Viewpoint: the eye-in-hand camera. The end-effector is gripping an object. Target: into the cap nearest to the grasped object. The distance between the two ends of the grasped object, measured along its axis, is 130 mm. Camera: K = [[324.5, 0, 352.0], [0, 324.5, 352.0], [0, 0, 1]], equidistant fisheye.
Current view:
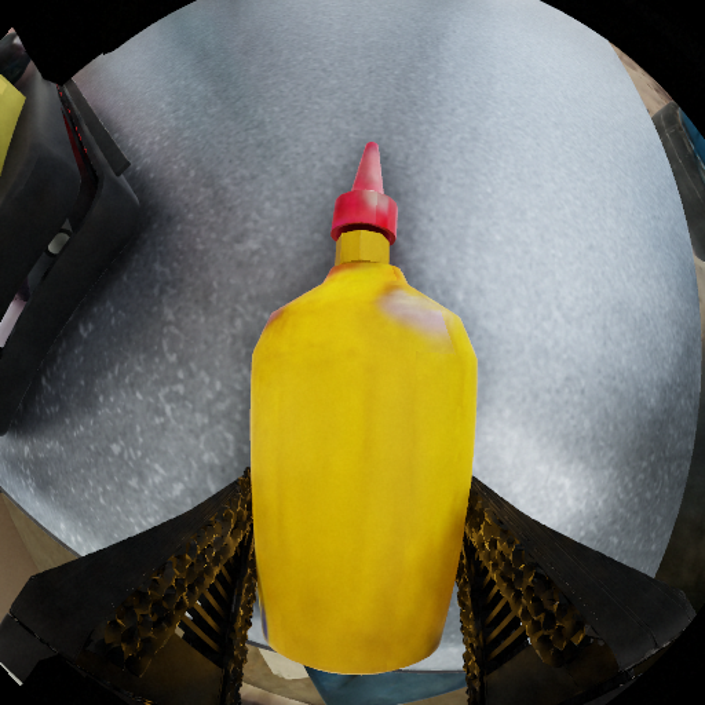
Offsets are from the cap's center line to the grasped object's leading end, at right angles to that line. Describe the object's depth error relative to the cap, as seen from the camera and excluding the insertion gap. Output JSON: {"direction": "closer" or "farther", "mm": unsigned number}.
{"direction": "closer", "mm": 2}

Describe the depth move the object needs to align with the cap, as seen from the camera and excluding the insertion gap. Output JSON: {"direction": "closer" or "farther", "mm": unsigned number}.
{"direction": "farther", "mm": 2}

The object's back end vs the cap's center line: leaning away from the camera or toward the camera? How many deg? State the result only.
1 deg toward

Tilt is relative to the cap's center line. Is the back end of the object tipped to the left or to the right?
right

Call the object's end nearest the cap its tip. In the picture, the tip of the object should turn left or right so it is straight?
right
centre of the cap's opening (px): (363, 236)
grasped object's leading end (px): (362, 241)
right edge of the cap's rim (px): (391, 240)
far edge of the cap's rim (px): (361, 247)
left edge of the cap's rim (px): (335, 233)
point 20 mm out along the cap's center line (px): (355, 299)
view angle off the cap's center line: 64 deg
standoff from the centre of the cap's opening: 3 mm
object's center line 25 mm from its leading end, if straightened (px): (352, 324)
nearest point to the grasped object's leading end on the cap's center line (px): (362, 244)
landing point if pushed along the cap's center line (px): (363, 233)
